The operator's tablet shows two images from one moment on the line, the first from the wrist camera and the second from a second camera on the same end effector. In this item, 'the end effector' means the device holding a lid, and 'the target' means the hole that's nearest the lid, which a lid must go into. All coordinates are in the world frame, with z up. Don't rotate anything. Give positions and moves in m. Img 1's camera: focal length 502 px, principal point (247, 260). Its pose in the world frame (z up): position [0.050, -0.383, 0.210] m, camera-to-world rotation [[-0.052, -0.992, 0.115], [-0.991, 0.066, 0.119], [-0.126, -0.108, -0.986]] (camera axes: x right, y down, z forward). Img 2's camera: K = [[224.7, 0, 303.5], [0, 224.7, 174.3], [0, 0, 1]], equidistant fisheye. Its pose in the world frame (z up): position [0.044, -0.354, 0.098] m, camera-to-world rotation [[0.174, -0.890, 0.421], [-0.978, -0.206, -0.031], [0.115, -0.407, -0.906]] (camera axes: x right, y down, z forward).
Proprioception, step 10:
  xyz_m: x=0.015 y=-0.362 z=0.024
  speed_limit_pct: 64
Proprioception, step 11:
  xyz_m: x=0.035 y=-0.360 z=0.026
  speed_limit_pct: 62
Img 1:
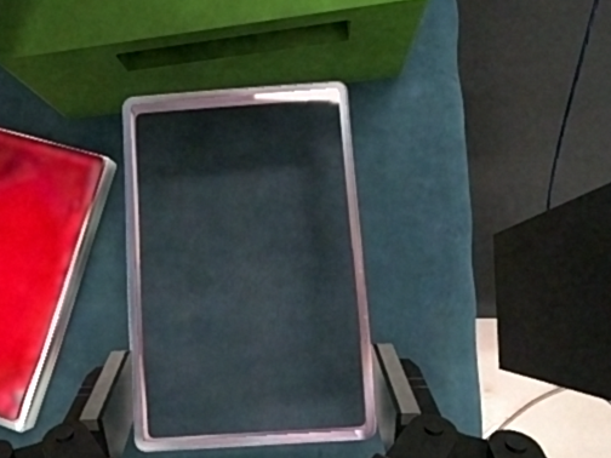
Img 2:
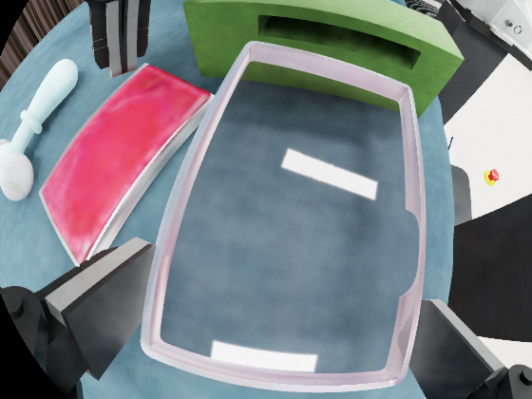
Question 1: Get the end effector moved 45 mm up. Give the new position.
x=0.035 y=-0.360 z=0.071
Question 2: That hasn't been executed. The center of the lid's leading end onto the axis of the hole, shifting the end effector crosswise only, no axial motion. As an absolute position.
x=0.035 y=-0.362 z=0.036
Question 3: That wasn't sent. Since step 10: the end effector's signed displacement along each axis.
x=0.020 y=0.002 z=0.002
